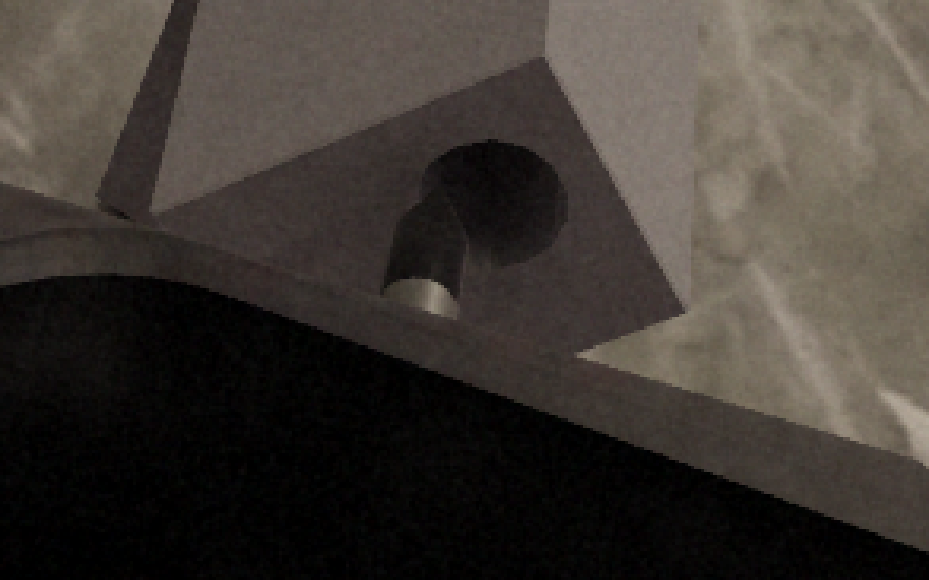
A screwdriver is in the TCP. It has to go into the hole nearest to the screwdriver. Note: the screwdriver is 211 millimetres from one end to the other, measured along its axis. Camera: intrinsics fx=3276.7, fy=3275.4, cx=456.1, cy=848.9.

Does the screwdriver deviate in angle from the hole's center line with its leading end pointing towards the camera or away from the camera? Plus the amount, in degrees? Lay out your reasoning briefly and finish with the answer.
Leading end at [437, 191]
10 mm back along its center line: [424, 274]
If it were straight, that would be at [428, 267]
The difference has a component of 7.7 px away from the camera
At about 11.04 px/mm, that's 7.7 / 11.04 = 0.7 mm
Its tail end leans asin(0.7 / 10) = 4° that way, so its leading end points towards the camera
So: towards, 4°
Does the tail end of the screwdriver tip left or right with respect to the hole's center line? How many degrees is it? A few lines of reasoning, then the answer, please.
Leading end at [437, 191]
10 mm back along its center line: [424, 274]
If it were straight, that would be at [428, 267]
The difference has a component of 3.2 px left
At about 13.36 px/mm, that's 3.2 / 13.36 = 0.2 mm
Its tail end leans asin(0.2 / 10) = 1° that way, so its leading end points right
So: left, 1°
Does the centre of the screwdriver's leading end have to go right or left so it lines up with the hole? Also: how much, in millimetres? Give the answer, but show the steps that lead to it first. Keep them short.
Leading end at [437, 191], hole at [491, 205]
Gap along the axis ≈ 3.3 mm
Pushed straight in, it lands at [440, 167]
Its miss has a component of 54.2 px left
Scale that way ≈ 12.83 px/mm
Offset = 54.2 / 12.83 = 4.2 mm
So: right, 4.2 mm
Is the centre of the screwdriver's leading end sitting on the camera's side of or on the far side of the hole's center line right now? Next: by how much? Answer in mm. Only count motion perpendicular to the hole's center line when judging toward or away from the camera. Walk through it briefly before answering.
Leading end at [437, 191], hole at [491, 205]
Gap along the axis ≈ 3.3 mm
Pushed straight in, it lands at [440, 167]
Its miss has a component of 31.2 px towards the camera
Scale that way ≈ 10.84 px/mm
Offset = 31.2 / 10.84 = 2.9 mm
So: camera's side, 2.9 mm
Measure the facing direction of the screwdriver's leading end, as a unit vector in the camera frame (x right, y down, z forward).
[0.10, -0.75, 0.65]
